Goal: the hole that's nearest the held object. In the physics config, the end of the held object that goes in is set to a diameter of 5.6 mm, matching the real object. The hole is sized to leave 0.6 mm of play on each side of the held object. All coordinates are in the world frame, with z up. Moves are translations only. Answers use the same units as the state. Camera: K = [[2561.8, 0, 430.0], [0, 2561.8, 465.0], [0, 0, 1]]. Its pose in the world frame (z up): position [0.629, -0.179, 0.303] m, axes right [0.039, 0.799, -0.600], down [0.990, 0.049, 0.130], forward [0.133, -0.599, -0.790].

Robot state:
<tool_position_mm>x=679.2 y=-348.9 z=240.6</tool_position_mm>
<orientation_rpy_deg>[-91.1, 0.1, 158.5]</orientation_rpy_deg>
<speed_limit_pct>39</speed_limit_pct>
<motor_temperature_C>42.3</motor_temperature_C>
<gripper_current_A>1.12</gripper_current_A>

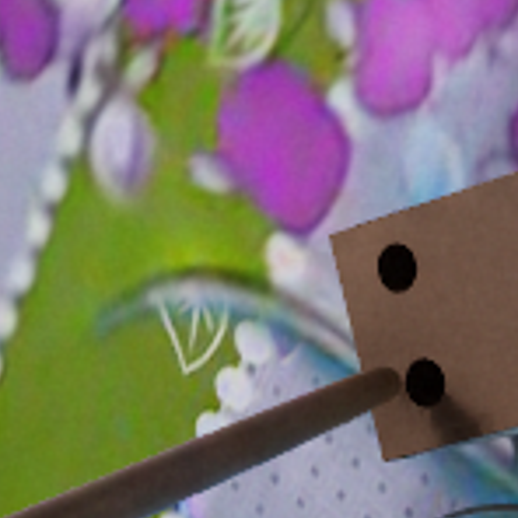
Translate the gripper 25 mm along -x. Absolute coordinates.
x=654.2 y=-348.9 z=240.6
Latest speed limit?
39%
